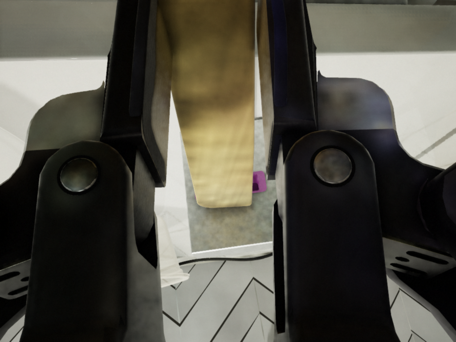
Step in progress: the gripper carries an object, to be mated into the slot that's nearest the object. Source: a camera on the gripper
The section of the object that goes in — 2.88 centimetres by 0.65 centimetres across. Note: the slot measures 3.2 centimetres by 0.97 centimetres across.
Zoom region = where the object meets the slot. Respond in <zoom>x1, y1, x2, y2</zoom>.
<zoom>130, 110, 280, 260</zoom>
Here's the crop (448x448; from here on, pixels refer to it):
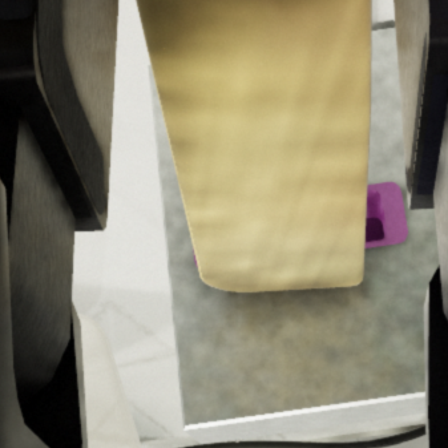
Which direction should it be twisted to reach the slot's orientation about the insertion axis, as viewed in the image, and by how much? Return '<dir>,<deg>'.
counterclockwise,5.3
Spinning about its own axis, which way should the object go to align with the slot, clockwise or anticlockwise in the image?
It should go anticlockwise.
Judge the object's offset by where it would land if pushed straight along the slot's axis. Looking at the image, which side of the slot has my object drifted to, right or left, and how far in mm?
Left, 5.8 mm
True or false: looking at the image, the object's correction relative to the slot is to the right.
True
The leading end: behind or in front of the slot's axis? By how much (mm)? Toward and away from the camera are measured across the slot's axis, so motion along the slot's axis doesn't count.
8.1 mm in front
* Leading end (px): (280, 275)
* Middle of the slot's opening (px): (298, 226)
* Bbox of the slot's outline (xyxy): [209, 188, 388, 264]
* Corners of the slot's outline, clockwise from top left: (209, 214), (380, 188), (388, 238), (215, 264)
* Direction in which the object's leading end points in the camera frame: [0.00, 0.33, 0.94]
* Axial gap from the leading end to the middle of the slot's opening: 0.8 mm
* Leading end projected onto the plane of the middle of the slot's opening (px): (280, 276)
